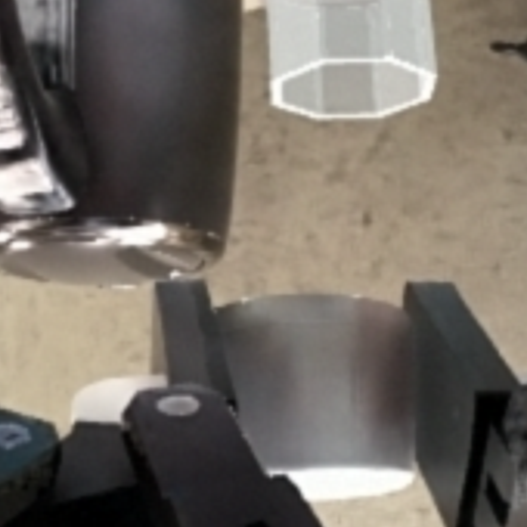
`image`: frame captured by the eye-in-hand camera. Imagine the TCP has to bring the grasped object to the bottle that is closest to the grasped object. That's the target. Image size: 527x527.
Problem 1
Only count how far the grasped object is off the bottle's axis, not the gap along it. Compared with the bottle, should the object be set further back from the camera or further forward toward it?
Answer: Further back

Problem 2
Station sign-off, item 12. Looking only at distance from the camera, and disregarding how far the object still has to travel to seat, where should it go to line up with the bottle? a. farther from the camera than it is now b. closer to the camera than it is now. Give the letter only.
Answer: a

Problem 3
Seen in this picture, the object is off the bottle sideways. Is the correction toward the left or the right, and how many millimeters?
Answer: Toward the right, 9.6 mm

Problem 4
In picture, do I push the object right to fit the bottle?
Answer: Yes

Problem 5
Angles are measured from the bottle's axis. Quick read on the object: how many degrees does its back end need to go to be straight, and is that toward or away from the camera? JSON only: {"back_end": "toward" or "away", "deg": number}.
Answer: {"back_end": "away", "deg": 5}

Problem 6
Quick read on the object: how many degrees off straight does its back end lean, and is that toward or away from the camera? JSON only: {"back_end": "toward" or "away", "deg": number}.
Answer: {"back_end": "toward", "deg": 5}
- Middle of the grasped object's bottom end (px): (299, 324)
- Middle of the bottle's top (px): (352, 90)
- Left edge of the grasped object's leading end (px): (188, 329)
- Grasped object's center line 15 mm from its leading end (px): (302, 426)
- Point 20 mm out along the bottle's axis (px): (359, 214)
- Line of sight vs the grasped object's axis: 75°
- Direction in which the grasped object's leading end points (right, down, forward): [0.00, -0.95, 0.31]

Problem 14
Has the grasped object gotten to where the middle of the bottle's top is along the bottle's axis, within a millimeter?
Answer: No
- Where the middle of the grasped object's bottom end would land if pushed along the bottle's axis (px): (289, 86)
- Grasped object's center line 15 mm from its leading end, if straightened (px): (301, 427)
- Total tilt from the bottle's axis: 5°
